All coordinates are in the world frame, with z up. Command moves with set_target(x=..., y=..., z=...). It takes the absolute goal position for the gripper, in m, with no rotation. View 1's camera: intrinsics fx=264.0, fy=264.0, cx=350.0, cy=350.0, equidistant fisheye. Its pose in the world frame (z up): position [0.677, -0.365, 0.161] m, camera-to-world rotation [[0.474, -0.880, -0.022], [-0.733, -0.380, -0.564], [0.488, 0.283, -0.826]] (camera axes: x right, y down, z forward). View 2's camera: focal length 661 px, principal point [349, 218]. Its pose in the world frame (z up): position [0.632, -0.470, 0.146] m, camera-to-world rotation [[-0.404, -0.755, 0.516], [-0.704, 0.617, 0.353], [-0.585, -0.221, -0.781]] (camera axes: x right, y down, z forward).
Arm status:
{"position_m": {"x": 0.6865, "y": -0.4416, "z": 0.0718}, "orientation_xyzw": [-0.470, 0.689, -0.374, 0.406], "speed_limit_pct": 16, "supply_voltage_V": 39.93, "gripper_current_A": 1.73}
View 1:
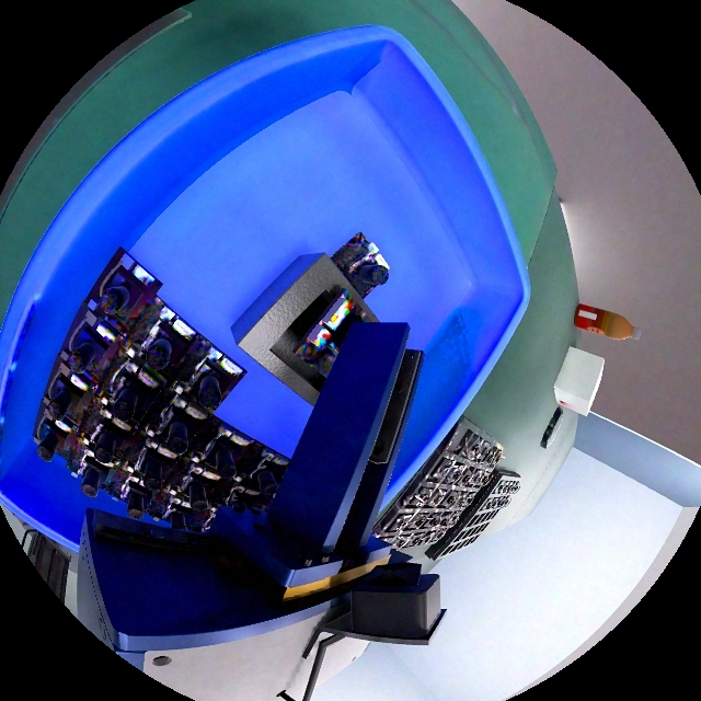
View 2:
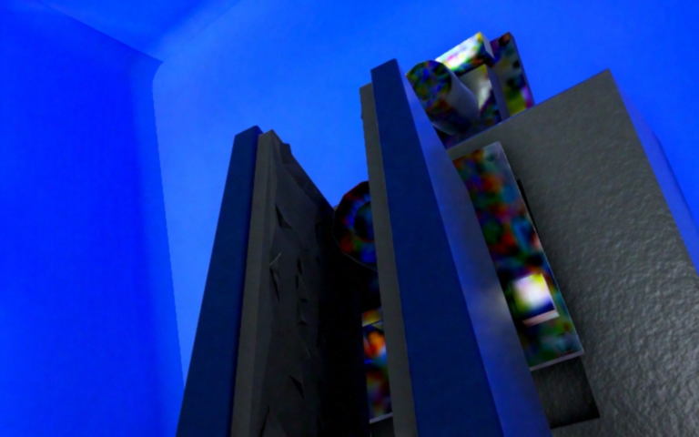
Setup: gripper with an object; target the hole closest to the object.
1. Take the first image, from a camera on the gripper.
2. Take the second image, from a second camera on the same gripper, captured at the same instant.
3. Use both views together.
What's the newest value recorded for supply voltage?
39.93 V
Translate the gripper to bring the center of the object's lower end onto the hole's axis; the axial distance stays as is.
set_target(x=0.6807, y=-0.4376, z=0.0718)
